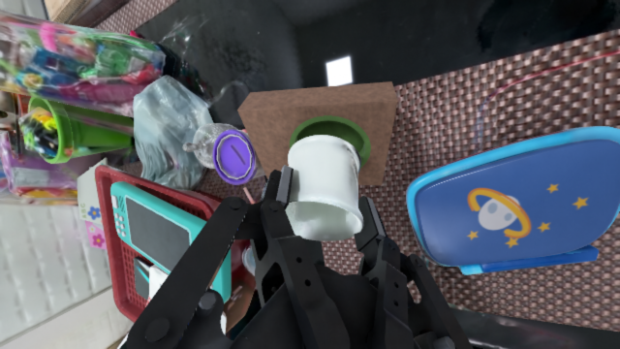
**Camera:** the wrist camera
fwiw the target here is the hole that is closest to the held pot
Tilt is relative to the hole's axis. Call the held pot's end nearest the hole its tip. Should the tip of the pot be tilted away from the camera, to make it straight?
Yes

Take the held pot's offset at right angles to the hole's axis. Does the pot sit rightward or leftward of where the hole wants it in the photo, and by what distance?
Leftward, 3.3 mm

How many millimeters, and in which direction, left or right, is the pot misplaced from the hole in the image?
3.3 mm, left
